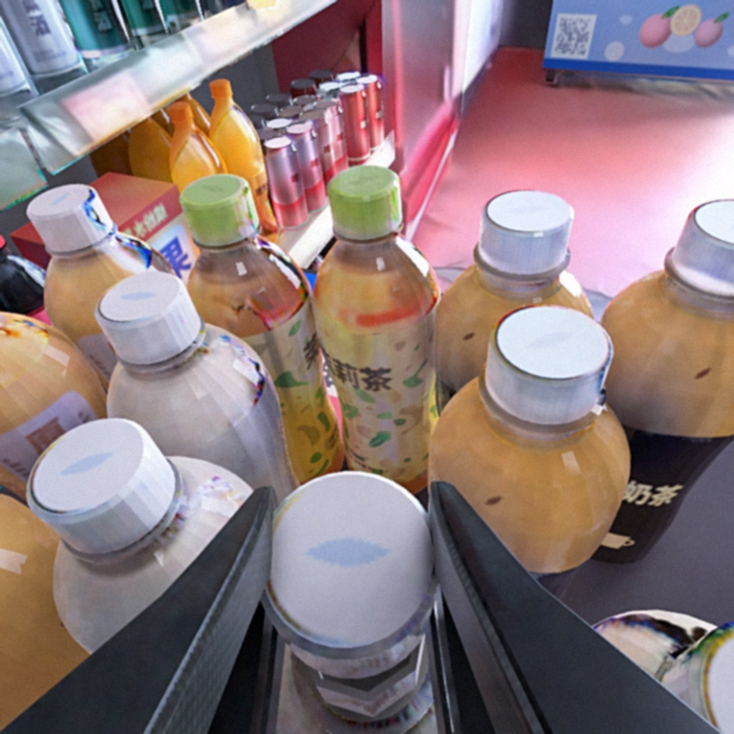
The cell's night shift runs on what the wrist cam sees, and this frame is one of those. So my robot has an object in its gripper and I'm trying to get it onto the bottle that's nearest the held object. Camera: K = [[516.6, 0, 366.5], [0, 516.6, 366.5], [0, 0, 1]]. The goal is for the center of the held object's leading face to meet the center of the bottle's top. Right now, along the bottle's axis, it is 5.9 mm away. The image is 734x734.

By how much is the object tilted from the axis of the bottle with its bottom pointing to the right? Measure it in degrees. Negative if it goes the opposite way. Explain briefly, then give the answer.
Bottom at (353, 585)
10 mm back along its center line: (350, 568)
If it were straight, that would be at (349, 564)
The difference has a component of 0.3 px to the right
At about 5.72 px/mm, that's 0.3 / 5.72 = 0.1 mm
Its rear end leans asin(0.1 / 10) = 1° that way, so its bottom points to the left
So: -1

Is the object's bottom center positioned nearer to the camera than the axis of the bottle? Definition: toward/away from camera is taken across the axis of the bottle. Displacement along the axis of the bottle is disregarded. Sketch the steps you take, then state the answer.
Bottom at (353, 585), bottle at (361, 623)
Gap along the axis ≈ 5.9 mm
Pushed straight on, it lands at (356, 596)
Its miss has a component of 27.0 px further from the camera
Scale that way ≈ 5.31 px/mm
Offset = 27.0 / 5.31 = 5.1 mm
So: No

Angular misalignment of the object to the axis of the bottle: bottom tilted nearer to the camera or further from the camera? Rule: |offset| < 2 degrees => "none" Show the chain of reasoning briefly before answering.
If it were straight, the object would be seen about 21° from end-on
It's seen about 16° from end-on
Its rear end leans 21 - 16 = 5° nearer to the camera, so its bottom points further from the camera
So: Further
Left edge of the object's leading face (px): (273, 606)
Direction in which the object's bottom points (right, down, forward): [0.04, 0.63, 0.78]
